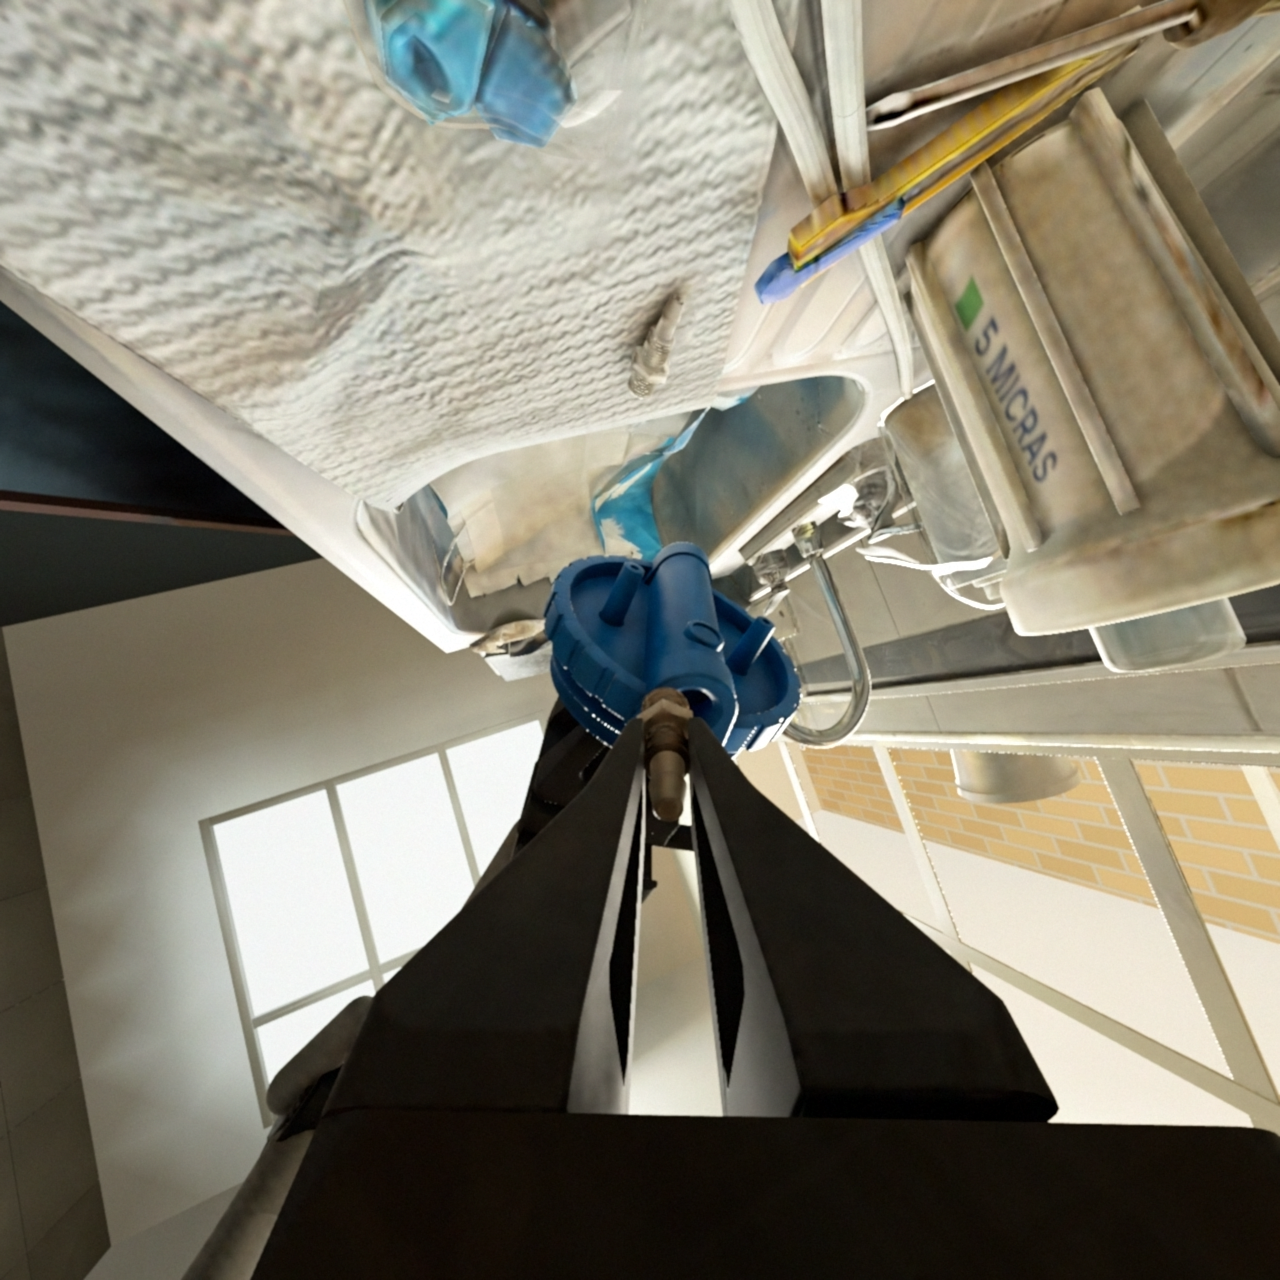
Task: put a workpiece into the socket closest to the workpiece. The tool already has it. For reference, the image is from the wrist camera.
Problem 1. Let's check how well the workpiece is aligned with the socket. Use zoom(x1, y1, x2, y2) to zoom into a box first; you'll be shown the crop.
zoom(570, 620, 850, 900)
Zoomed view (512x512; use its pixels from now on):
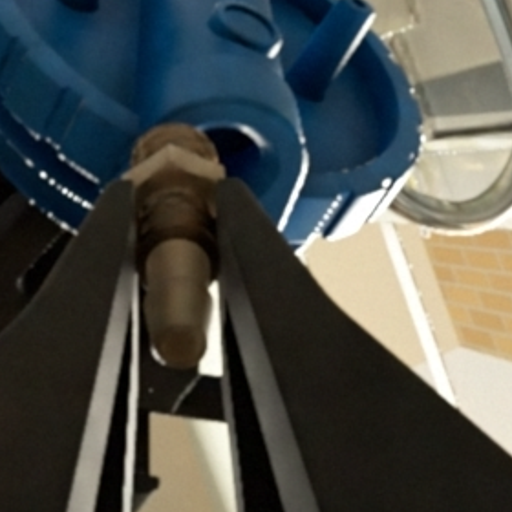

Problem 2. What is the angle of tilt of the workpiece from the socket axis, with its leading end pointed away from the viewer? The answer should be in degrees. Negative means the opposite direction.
14

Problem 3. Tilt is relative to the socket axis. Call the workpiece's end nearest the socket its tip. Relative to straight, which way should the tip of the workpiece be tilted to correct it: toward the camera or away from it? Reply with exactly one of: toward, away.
toward

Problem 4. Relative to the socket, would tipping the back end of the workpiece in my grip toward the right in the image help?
No

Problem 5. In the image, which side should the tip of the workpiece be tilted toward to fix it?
Right

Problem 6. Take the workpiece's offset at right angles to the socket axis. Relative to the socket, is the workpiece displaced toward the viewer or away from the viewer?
Toward the viewer

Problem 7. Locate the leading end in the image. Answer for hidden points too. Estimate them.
(173, 160)

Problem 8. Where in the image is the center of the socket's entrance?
(221, 166)

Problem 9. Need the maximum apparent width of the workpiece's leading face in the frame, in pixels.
86

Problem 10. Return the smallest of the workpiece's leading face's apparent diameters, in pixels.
77

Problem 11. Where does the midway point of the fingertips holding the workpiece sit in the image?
(175, 213)

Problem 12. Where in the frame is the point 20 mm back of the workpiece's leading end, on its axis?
(176, 227)

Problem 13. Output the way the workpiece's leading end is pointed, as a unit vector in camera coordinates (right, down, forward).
[0.03, -0.31, 0.95]

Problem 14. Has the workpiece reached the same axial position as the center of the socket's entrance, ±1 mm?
No

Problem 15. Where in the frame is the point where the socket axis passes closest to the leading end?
(224, 200)

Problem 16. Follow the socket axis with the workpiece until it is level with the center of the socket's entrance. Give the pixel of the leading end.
(173, 128)
